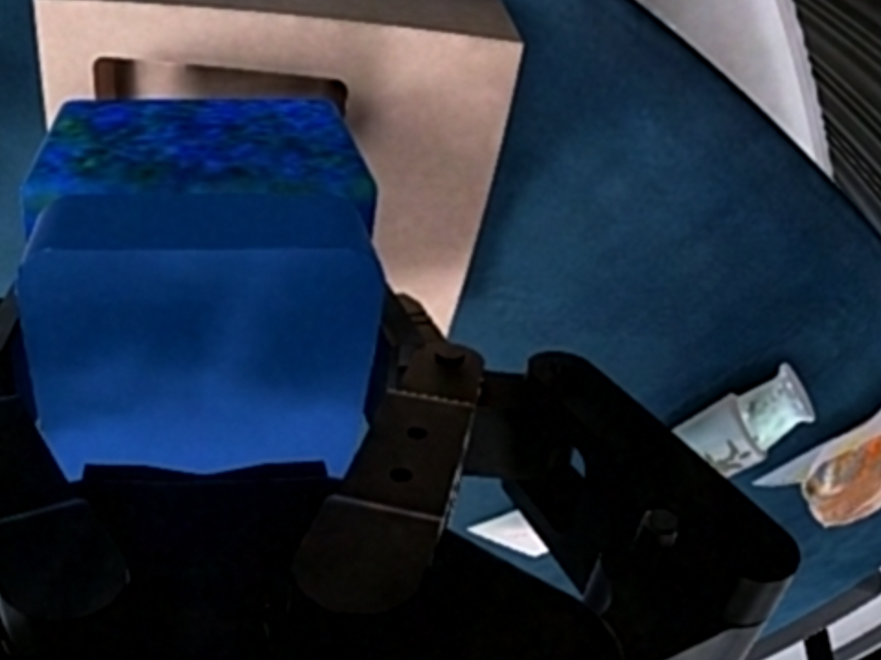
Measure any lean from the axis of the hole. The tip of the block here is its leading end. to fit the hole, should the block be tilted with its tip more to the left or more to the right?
right

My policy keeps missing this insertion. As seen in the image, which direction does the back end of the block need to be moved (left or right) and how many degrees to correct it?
Left, 10 degrees

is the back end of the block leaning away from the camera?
no

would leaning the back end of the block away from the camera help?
yes
